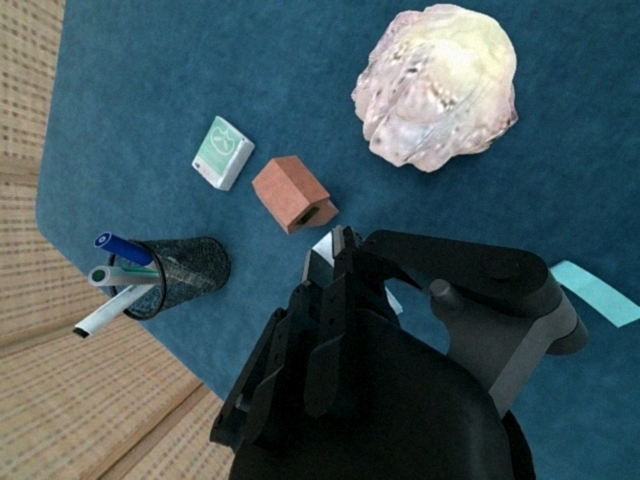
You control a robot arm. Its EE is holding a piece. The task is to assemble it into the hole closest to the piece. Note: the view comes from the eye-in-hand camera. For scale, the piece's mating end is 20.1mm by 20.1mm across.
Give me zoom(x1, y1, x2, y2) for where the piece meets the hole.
zoom(240, 170, 340, 270)
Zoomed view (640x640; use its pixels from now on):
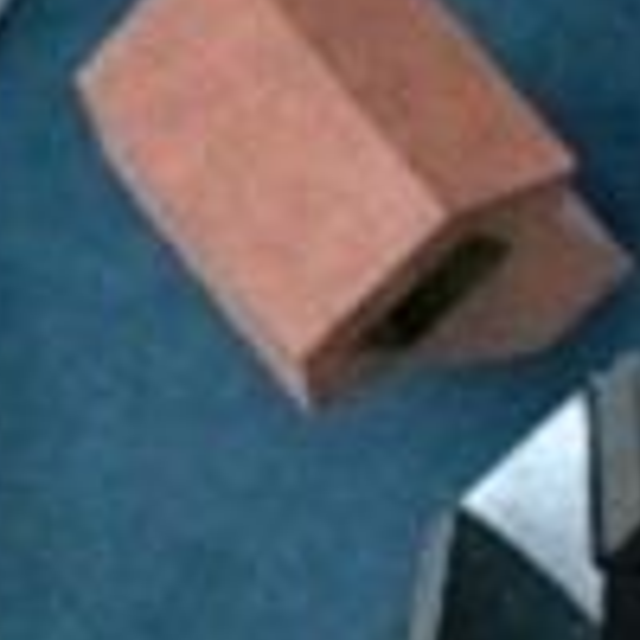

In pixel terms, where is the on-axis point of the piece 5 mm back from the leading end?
(569,455)

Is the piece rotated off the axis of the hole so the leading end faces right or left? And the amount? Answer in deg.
0 degrees

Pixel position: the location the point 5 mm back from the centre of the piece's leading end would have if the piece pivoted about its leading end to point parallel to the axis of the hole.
(569,455)

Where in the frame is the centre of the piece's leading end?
(542,423)

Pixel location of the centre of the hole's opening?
(437,295)

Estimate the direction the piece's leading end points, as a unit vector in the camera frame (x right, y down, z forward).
[-0.63, -0.77, 0.13]

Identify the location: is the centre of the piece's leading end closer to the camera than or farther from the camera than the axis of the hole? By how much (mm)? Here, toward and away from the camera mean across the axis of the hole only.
Can't tell exactly from this view: probably between 18.0 mm closer and 4.0 mm closer. A closer look or another angle would help.

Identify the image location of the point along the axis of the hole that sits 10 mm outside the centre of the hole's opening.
(486,355)

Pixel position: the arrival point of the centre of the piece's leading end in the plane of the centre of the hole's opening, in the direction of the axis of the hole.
(426,281)

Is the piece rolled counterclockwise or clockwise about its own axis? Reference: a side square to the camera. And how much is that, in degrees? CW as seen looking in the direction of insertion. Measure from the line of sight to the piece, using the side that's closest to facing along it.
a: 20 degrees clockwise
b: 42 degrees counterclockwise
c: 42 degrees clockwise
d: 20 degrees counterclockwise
d

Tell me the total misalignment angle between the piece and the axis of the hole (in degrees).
0
